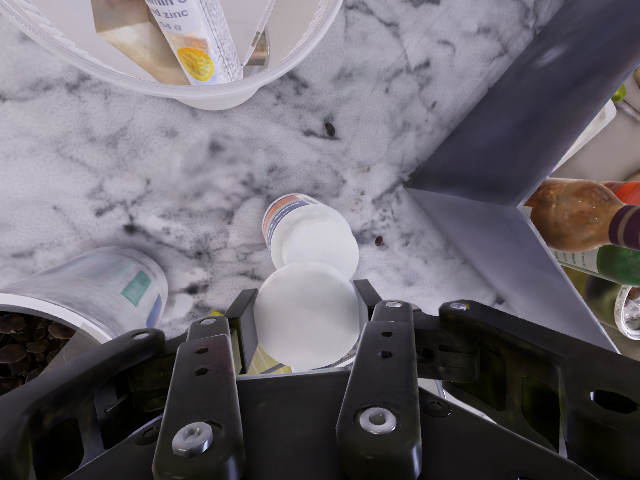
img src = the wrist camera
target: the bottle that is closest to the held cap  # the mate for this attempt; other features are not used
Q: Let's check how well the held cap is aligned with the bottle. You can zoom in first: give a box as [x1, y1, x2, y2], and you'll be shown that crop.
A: [170, 130, 400, 360]
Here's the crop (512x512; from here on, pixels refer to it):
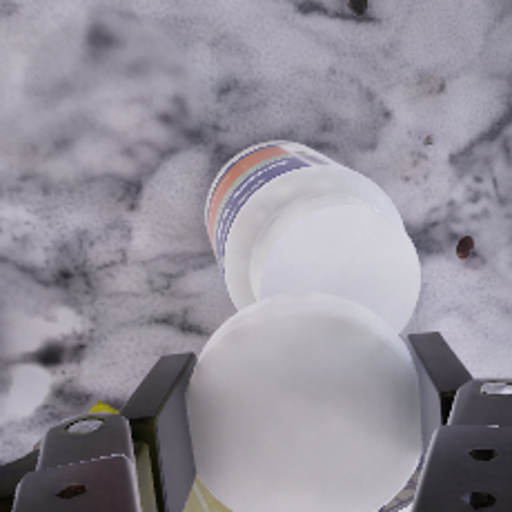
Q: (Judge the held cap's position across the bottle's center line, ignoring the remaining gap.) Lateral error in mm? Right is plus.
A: -15.7 mm
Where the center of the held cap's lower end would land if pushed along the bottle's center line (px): [280, 345]
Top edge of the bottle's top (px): [343, 204]
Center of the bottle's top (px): [342, 287]
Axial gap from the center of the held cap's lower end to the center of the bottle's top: 29.4 mm
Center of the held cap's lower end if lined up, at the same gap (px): [380, 330]
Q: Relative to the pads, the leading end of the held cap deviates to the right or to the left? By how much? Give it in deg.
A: 1 deg right
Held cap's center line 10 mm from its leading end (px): [305, 425]
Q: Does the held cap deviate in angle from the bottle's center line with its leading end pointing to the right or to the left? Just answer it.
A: Right
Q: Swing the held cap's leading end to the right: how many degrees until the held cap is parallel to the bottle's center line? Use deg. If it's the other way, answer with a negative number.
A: -13
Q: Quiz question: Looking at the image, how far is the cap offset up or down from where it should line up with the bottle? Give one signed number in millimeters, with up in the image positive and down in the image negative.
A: -13.5 mm
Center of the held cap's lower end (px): [306, 400]
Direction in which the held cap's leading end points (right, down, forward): [-0.02, -0.25, 0.97]
